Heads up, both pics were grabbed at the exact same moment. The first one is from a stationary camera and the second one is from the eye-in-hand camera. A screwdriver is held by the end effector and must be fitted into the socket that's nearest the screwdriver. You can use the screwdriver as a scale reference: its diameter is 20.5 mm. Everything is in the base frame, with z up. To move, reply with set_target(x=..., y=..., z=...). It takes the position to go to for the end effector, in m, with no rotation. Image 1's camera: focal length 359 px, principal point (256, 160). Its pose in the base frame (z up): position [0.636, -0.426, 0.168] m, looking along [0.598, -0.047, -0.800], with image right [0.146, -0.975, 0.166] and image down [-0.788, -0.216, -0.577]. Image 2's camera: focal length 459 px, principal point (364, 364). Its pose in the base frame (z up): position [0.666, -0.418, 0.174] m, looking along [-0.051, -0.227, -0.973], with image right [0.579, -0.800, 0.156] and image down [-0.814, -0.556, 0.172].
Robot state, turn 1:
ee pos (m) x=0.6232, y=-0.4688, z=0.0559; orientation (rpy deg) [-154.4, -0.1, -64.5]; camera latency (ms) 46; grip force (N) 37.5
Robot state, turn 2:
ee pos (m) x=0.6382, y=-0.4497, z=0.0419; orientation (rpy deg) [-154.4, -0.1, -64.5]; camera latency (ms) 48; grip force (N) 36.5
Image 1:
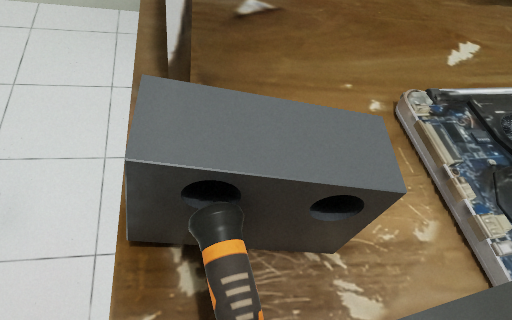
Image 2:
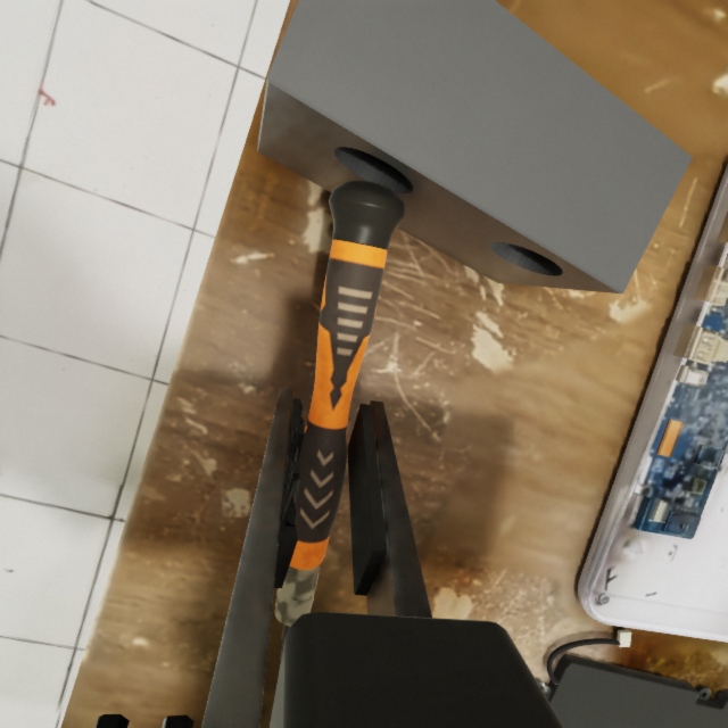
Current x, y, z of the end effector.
x=0.6382, y=-0.4497, z=0.0419
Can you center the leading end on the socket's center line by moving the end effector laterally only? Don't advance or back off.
set_target(x=0.6380, y=-0.4488, z=0.0469)
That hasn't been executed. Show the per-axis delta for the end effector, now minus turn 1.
x=0.0150, y=0.0191, z=-0.0140
